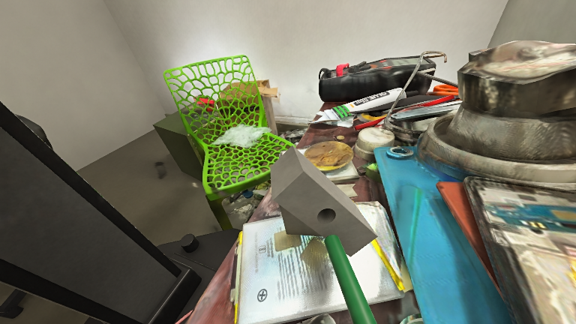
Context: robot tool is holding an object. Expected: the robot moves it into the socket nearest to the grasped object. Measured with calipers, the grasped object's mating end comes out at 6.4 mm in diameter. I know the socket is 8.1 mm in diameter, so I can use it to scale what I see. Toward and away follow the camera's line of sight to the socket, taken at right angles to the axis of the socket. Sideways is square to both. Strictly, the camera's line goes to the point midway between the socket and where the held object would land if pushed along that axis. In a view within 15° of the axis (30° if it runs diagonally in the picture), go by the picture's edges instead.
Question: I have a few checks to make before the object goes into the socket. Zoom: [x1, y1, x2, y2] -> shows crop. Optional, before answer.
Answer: [290, 200, 400, 310]
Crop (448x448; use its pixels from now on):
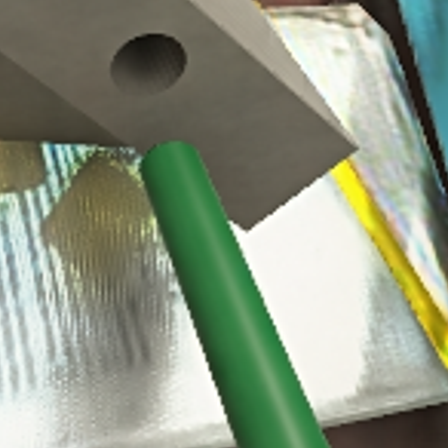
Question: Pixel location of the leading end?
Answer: (166, 158)
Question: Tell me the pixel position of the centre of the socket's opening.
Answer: (148, 65)
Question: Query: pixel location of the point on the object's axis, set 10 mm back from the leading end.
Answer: (204, 252)
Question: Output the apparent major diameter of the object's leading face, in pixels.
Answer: 62
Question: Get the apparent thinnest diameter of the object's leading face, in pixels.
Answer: 38
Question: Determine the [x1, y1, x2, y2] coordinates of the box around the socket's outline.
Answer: [110, 33, 186, 96]
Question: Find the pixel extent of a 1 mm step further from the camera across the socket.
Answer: 7.4
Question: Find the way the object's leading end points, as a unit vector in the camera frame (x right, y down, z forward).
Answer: [-0.15, -0.51, 0.85]
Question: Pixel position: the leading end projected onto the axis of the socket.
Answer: (163, 98)
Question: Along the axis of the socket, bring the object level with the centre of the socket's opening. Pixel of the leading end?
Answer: (152, 123)
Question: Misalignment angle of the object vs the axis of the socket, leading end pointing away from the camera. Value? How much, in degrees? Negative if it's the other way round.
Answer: -7
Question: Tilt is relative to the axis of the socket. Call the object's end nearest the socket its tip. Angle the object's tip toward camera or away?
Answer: away
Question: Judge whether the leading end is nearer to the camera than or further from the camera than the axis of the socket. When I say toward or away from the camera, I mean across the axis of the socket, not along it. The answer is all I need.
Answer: Further
